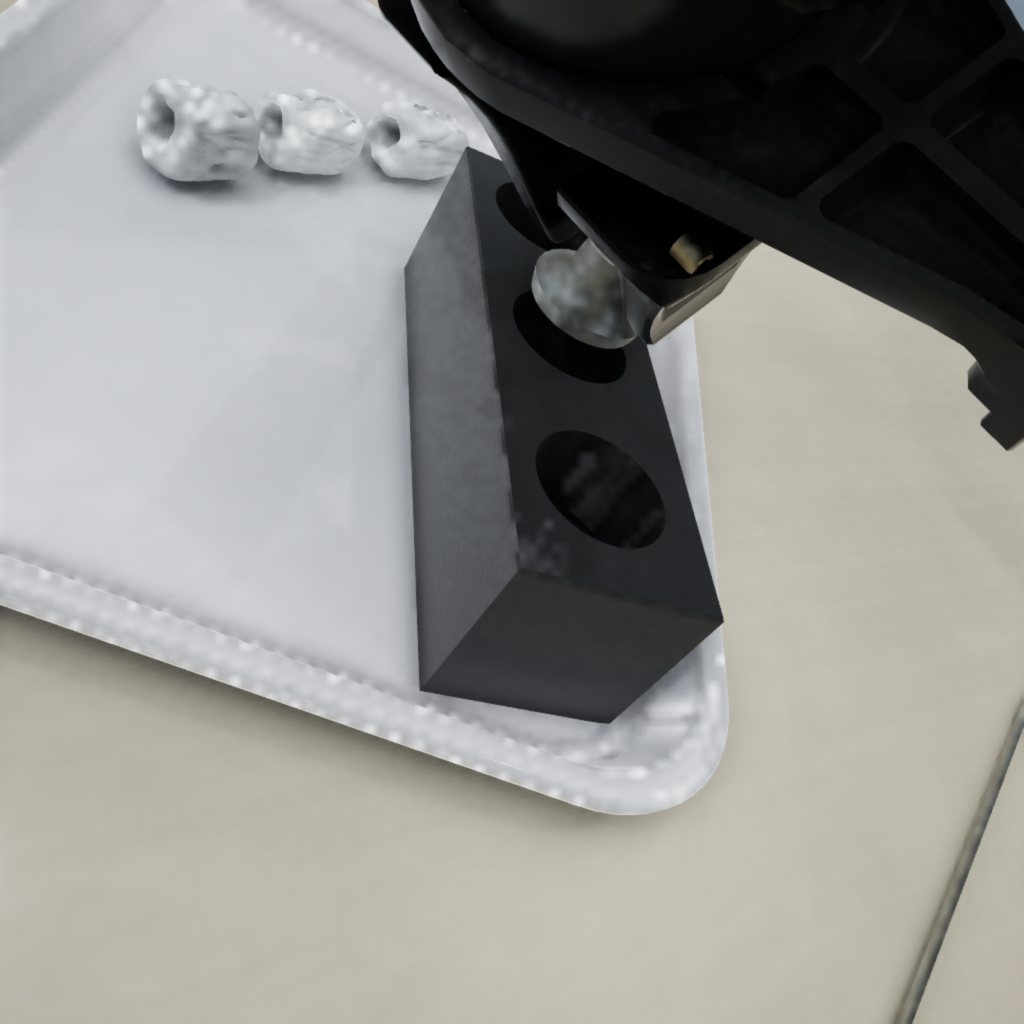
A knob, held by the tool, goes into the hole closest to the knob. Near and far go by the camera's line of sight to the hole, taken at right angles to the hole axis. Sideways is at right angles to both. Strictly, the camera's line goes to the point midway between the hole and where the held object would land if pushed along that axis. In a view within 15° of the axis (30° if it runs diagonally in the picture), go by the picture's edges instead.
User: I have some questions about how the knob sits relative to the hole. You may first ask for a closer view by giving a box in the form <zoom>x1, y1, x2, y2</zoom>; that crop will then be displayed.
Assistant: <zoom>430, 150, 660, 380</zoom>
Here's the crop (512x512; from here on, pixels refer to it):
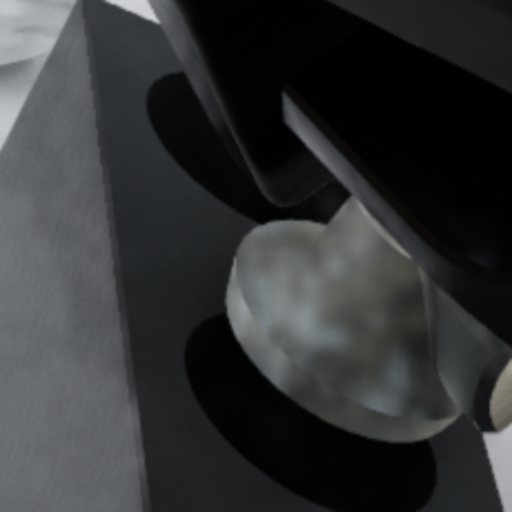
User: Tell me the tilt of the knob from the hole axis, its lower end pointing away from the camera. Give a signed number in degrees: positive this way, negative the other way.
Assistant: 3
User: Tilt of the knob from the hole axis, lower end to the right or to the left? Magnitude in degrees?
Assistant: 1° right
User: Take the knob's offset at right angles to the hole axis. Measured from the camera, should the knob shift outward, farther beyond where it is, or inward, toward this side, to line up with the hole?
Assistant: Inward
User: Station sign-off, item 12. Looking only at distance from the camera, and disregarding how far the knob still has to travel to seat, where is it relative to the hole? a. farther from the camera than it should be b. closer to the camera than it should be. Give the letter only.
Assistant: a
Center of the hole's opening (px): (313, 413)
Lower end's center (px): (342, 347)
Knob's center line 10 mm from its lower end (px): (391, 271)
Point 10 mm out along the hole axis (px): (365, 337)
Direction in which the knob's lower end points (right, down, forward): [-0.43, 0.59, 0.69]
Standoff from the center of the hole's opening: 3.6 mm
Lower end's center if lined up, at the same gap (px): (331, 386)
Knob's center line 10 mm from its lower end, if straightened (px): (395, 270)
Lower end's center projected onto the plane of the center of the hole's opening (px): (324, 373)
